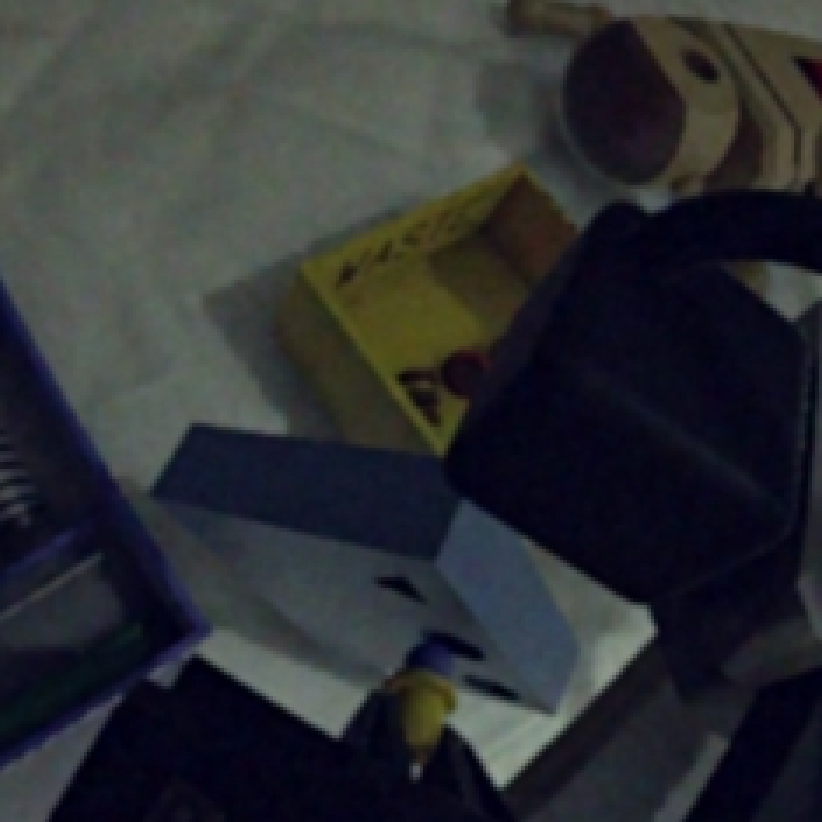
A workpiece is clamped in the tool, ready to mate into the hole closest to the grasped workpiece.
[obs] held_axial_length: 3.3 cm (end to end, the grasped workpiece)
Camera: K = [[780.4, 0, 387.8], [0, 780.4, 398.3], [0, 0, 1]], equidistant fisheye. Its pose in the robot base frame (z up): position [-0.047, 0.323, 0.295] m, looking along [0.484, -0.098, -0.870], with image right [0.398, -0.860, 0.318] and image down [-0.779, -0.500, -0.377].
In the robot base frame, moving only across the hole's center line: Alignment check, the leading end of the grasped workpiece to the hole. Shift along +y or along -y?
-y
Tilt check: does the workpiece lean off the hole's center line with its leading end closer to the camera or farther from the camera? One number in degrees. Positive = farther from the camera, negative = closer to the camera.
25
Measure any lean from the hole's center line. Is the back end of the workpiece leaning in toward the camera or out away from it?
toward
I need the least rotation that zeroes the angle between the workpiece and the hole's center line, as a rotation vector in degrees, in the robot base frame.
[0, -26, 1]
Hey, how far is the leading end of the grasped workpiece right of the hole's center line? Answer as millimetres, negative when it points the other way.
-4.4
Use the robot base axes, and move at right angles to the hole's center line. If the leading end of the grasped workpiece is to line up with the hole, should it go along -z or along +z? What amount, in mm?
Hard to tell from this view: somewhere between 13.0 mm -z and 3.0 mm -z. I'd look again from closer, or from another side.
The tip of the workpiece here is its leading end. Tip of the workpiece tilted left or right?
Left
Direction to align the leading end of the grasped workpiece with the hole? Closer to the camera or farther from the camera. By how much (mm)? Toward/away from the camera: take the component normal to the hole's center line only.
Hard to tell from this view: somewhere between 7.0 mm closer and 10.0 mm farther. I'd look again from closer, or from another side.
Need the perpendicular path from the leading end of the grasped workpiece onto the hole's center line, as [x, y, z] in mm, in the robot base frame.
[0.0, -6.5, -5.6]
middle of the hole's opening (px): (452, 645)
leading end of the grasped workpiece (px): (431, 653)
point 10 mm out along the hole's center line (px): (438, 677)
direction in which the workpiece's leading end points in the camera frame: [0.24, -0.52, 0.82]
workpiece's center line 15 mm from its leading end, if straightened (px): (409, 703)
